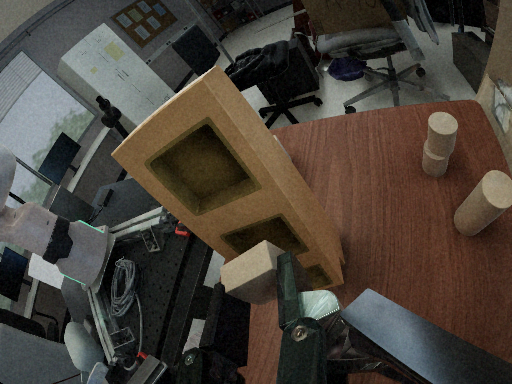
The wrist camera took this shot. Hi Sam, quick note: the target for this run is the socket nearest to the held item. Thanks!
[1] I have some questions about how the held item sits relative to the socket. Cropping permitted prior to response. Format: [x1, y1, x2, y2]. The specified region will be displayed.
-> [180, 190, 350, 360]
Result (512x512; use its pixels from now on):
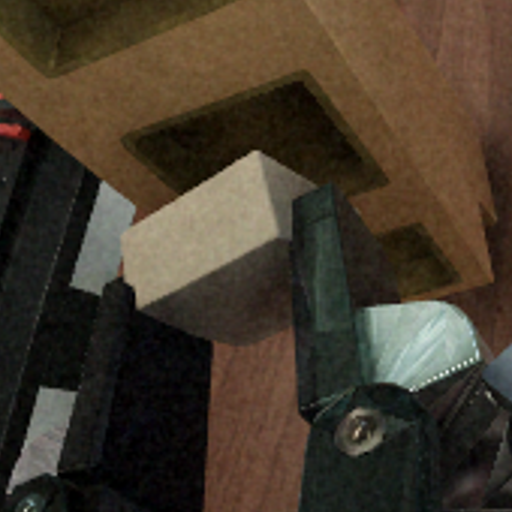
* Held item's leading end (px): (241, 223)
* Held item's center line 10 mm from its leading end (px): (251, 276)
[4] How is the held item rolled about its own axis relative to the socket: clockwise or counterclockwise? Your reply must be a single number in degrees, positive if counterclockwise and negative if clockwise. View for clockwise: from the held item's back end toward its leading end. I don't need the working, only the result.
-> 9
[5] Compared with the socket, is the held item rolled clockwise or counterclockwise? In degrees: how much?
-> Counterclockwise, 9°
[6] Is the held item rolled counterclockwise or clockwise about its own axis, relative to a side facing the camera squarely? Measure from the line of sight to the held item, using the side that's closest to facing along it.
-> Counterclockwise
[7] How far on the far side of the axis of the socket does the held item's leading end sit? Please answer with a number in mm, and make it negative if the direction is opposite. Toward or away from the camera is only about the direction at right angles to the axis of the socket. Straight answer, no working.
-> -1.4
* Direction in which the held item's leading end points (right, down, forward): [-0.16, -0.64, 0.75]
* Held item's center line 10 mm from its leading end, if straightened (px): (239, 277)
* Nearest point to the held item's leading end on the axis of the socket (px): (256, 228)
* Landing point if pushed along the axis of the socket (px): (243, 159)
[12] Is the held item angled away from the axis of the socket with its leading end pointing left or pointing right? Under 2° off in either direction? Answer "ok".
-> Left
